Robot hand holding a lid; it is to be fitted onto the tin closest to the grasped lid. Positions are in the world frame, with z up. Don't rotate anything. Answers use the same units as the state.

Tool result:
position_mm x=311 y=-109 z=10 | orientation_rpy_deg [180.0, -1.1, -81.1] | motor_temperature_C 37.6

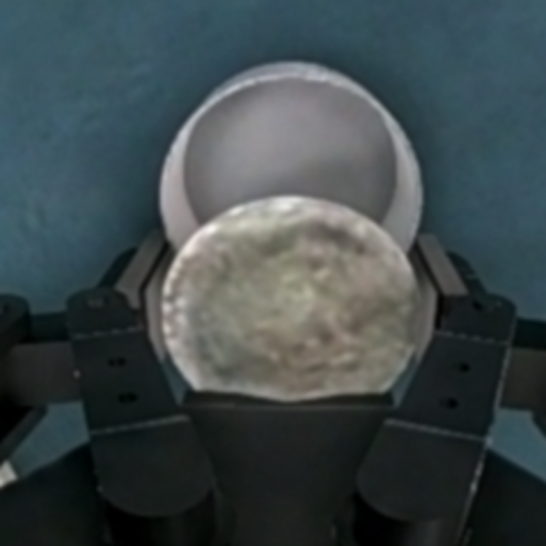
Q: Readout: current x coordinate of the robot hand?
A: 311 mm

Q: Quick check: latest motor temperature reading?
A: 37.6 C
